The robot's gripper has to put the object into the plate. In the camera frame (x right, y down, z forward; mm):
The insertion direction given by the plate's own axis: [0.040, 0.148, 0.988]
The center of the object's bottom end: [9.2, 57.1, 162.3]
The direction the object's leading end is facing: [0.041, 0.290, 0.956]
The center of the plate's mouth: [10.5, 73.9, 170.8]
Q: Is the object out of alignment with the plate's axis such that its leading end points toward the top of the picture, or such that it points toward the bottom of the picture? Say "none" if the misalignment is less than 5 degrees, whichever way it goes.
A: down
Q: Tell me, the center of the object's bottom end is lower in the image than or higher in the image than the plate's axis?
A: higher
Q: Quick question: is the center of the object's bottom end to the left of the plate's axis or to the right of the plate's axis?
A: left
